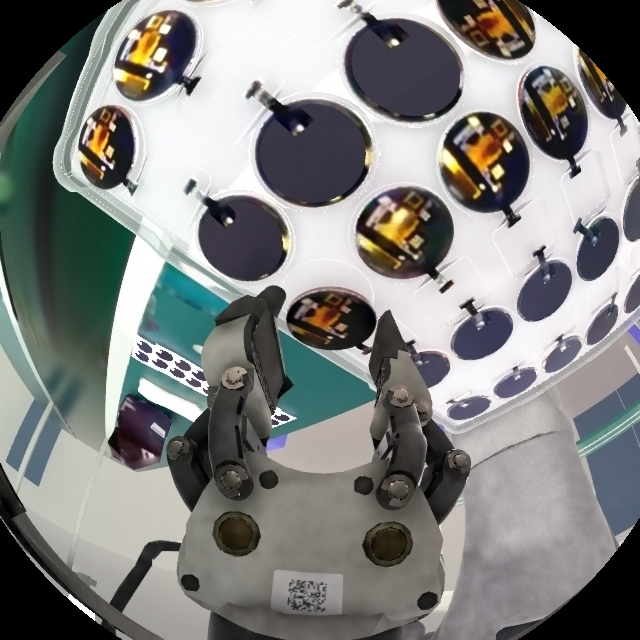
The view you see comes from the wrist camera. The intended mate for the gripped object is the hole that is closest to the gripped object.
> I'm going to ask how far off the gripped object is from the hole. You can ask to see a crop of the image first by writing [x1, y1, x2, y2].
[230, 180, 420, 370]
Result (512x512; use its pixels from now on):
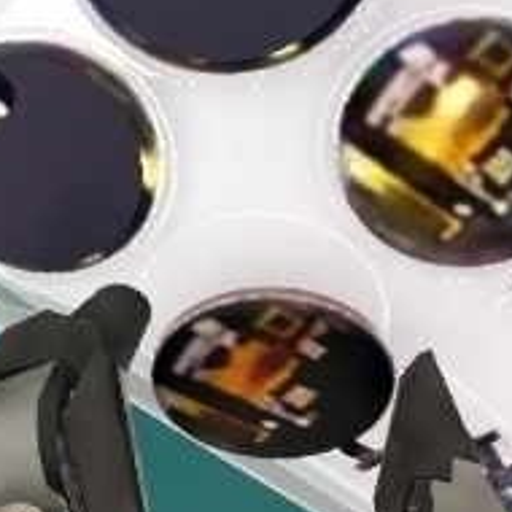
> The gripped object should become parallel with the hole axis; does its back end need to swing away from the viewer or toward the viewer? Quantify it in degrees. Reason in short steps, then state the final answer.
If it were straight, the gripped object would be seen about 42° from end-on
It's seen about 48° from end-on
Its back end leans 48 - 42 = 6° away from the viewer, so its leading end points toward the viewer
So: toward, 6°
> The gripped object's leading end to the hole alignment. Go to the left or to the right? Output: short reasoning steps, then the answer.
Leading end at [272, 376], hole at [259, 329]
Gap along the axis ≈ 6.7 mm
Pushed straight in, it lands at [274, 353]
Its miss has a component of 16.1 px to the right
Scale that way ≈ 5.19 px/mm
Offset = 16.1 / 5.19 = 3.1 mm
So: left
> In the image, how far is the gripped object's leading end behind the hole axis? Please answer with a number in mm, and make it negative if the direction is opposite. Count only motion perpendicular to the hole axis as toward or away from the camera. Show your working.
Leading end at [272, 376], hole at [259, 329]
Gap along the axis ≈ 6.7 mm
Pushed straight in, it lands at [274, 353]
Its miss has a component of 23.8 px away from the viewer
Scale that way ≈ 4.01 px/mm
Offset = 23.8 / 4.01 = 5.9 mm
So: 5.9
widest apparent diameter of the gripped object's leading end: 243 px
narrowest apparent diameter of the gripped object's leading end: 163 px
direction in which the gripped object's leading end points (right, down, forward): [0.05, -0.74, 0.66]
